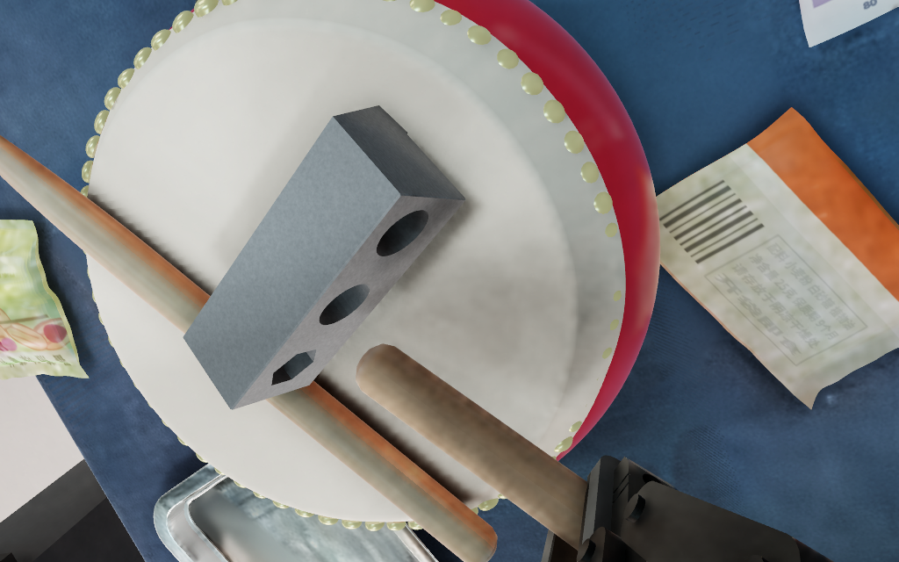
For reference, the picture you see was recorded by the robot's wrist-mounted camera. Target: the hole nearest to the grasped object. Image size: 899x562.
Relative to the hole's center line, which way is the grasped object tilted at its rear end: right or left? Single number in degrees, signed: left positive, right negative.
-16

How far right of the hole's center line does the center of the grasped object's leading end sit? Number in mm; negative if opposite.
-4.9

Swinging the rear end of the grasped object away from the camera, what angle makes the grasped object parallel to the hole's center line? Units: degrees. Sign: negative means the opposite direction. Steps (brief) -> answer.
If it were straight, the grasped object would be seen about 74° from end-on
It's seen about 74° from end-on
Its rear end leans 74 - 74 = 0°
So: 0

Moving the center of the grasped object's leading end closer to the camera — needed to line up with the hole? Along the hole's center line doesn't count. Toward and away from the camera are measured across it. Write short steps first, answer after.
Leading end at (365, 359), hole at (345, 304)
Gap along the axis ≈ 15.7 mm
Pushed straight in, it lands at (333, 318)
Its miss has a component of 3.9 px farther from the camera
Scale that way ≈ 1.22 px/mm
Offset = 3.9 / 1.22 = 3.2 mm
So: yes

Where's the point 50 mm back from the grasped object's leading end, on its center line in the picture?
(511, 464)

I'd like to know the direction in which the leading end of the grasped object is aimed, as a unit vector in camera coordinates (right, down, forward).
[-0.81, -0.53, 0.23]

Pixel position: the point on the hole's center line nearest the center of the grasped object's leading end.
(377, 346)

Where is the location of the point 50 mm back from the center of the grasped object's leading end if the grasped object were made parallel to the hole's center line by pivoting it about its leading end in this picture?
(476, 504)
